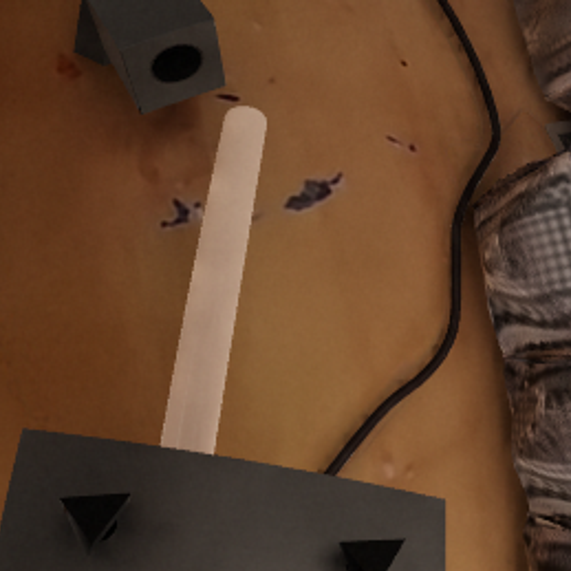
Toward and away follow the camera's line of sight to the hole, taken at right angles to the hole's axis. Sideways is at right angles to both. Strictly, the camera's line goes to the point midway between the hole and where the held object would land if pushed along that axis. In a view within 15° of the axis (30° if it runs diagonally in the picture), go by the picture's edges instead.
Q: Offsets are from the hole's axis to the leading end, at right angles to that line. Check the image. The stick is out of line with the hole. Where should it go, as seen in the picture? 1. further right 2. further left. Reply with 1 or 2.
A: 2
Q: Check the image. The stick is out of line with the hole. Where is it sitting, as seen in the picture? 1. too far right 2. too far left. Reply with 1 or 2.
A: 1
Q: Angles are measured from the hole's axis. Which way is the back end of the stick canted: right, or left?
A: It's canted left.
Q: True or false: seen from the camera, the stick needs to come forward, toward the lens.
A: True
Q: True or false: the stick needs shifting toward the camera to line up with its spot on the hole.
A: True
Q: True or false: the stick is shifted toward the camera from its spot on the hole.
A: False
